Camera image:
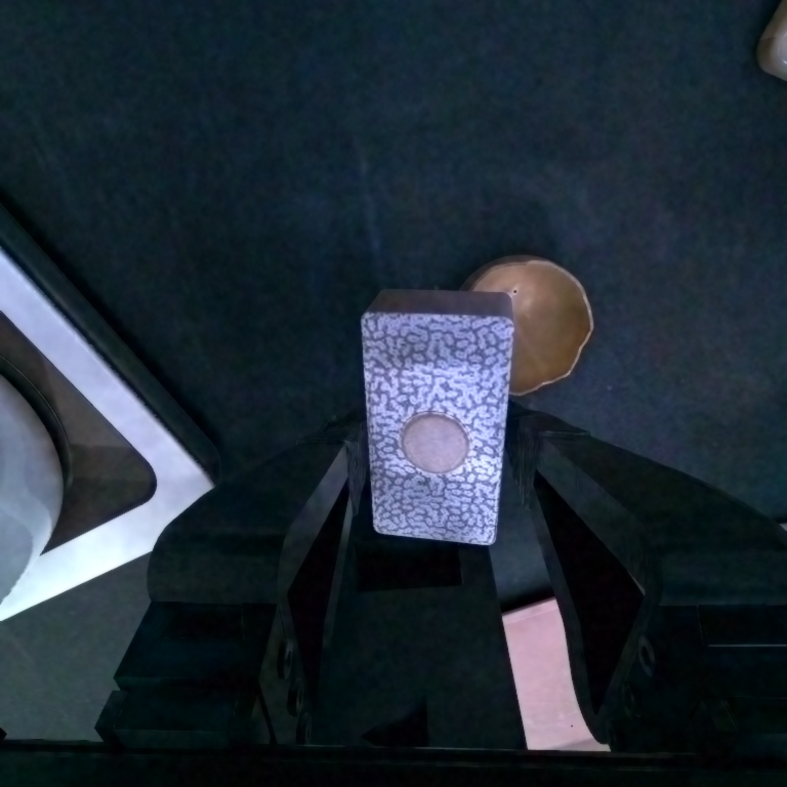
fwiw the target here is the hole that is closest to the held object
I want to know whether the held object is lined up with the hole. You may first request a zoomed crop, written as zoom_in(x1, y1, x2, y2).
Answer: zoom_in(180, 130, 630, 580)
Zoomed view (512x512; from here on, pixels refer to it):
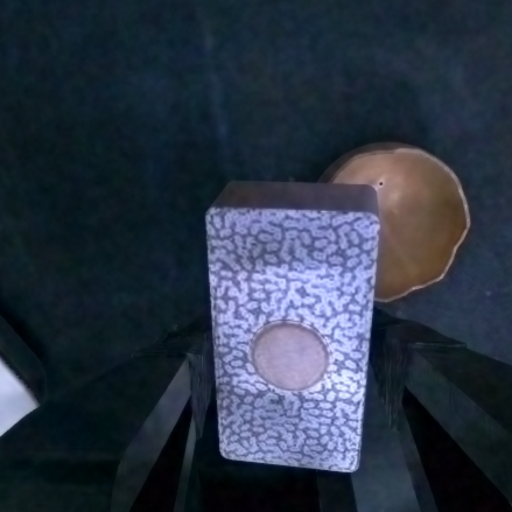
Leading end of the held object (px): [291, 440]
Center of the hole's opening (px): [256, 491]
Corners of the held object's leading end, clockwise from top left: [235, 410], [357, 421], [357, 475], [220, 459]
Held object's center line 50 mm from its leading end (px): [295, 278]
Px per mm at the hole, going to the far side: 2.6

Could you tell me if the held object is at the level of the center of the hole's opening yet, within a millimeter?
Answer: No
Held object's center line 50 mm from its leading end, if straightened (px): [275, 280]
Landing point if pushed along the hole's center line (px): [296, 491]

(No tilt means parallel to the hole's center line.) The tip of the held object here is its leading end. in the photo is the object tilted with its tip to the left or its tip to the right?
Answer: left

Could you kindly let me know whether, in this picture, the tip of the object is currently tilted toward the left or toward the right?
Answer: The tip is tilted toward the left.

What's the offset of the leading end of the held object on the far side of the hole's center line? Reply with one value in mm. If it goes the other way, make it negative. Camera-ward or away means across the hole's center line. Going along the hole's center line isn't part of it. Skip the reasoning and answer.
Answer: -1.8

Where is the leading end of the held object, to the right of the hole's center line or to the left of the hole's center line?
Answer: Right

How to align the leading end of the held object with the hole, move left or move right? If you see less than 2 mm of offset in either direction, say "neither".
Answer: Left

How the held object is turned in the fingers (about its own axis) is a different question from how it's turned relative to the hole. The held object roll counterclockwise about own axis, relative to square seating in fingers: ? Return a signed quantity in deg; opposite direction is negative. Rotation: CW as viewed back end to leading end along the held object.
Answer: -8

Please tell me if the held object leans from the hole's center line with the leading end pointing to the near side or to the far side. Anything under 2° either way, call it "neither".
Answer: neither

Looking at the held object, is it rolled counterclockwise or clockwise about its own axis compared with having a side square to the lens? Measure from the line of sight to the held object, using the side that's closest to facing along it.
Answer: Clockwise

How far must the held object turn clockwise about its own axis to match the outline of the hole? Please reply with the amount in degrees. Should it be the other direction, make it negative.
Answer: -9

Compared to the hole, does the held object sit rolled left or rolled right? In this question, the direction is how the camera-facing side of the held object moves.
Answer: Left
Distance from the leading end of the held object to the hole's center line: 12.2 mm
